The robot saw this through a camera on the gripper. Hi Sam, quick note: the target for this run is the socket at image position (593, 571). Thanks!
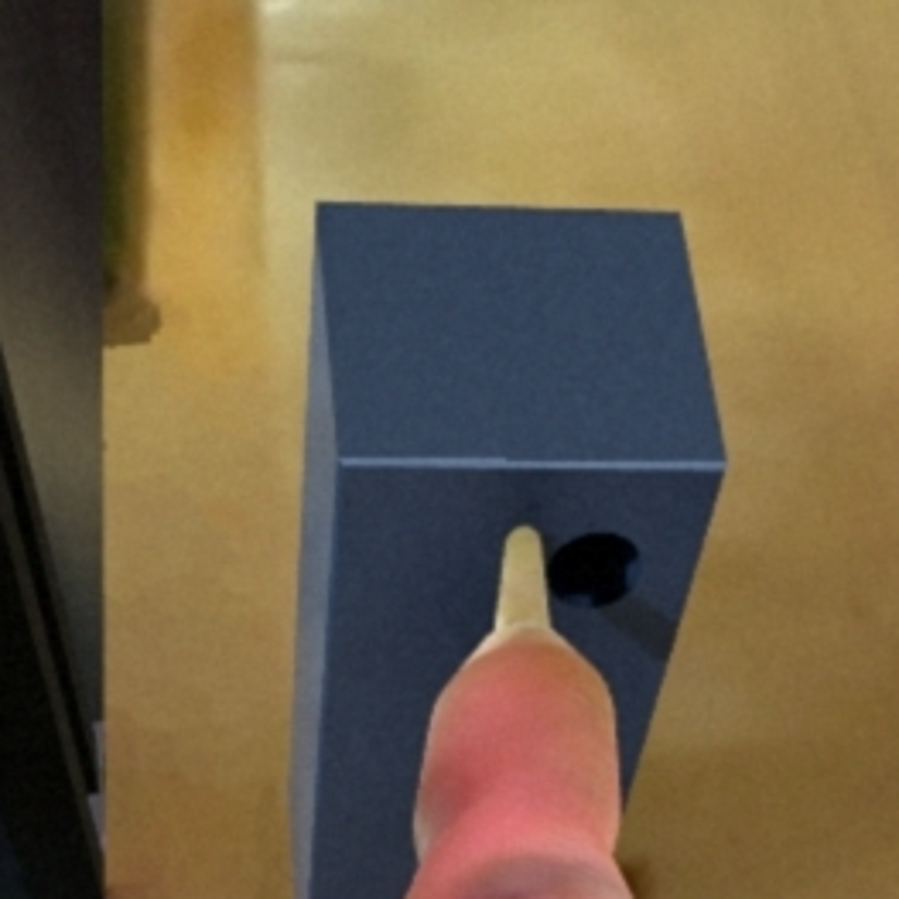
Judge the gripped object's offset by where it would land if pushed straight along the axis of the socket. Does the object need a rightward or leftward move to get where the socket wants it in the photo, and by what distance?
Rightward, 6 mm
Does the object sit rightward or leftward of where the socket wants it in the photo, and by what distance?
Leftward, 6 mm
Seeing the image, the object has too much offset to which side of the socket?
The left
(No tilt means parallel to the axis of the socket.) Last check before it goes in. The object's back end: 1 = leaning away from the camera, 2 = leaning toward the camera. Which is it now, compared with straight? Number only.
2
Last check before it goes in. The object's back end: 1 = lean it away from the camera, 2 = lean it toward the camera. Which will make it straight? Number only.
1
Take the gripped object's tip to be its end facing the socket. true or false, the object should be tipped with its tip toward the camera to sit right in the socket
true
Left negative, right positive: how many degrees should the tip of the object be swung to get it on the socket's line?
-3°
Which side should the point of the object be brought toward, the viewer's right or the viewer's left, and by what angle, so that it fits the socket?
The viewer's left, 3°
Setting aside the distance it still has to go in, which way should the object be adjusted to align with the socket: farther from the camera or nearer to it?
Farther
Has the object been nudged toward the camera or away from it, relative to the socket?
Toward it
